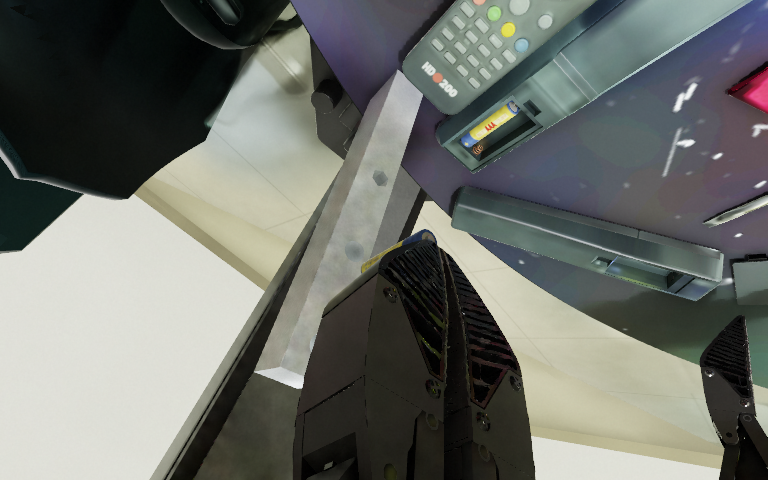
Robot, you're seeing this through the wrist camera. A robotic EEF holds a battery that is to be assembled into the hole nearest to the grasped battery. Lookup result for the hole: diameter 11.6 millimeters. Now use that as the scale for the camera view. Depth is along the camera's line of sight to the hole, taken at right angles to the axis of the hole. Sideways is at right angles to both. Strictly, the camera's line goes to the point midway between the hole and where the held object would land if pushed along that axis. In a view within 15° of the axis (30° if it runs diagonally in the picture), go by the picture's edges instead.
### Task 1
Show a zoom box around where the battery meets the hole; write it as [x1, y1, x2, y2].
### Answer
[280, 210, 410, 340]
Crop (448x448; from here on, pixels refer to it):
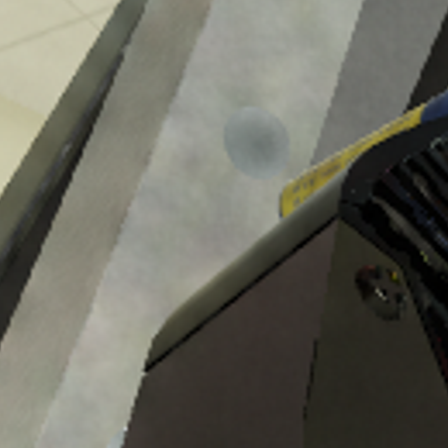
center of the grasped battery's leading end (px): [306, 213]
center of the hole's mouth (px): [257, 142]
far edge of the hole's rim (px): [285, 128]
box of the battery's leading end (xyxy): [275, 178, 336, 248]
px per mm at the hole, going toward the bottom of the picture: 6.6
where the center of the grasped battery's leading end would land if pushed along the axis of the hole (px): [263, 233]
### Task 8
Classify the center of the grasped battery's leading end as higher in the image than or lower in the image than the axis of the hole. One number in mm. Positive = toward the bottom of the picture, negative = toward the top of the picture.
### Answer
12
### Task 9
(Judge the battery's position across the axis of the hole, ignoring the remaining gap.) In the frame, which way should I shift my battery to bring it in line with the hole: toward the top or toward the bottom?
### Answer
top
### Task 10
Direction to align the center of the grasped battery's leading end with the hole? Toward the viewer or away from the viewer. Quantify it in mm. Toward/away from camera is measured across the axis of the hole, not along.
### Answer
away, 7 mm
